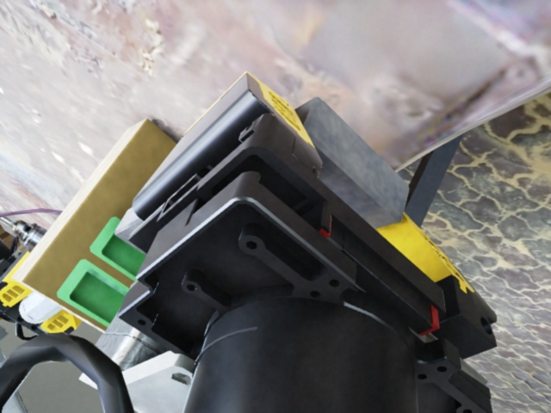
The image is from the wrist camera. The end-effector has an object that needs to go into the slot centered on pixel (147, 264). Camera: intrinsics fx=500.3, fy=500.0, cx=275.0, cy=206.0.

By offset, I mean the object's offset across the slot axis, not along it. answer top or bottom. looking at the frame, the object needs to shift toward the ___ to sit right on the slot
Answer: bottom
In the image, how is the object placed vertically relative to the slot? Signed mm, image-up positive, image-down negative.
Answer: +11.7 mm
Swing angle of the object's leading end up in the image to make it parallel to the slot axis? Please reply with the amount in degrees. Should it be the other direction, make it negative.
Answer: +11
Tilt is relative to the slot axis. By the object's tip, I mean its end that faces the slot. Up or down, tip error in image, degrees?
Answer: Down 11°
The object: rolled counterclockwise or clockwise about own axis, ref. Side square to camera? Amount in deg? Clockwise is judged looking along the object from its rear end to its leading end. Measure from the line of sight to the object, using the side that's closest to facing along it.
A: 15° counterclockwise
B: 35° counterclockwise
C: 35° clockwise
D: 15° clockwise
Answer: B
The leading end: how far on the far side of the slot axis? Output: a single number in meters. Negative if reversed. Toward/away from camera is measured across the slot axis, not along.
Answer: +0.0017
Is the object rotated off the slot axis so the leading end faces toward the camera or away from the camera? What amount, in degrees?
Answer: 3° toward
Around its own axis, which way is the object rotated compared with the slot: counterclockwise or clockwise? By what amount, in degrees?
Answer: 1° counterclockwise
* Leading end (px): (157, 246)
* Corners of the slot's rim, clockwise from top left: (120, 224), (189, 275), (172, 302), (99, 252)
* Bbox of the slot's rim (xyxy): [99, 224, 189, 302]
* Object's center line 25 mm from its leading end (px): (176, 239)
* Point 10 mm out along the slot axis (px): (152, 265)
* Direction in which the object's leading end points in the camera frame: [-0.62, 0.25, 0.74]
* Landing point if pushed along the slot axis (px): (151, 246)
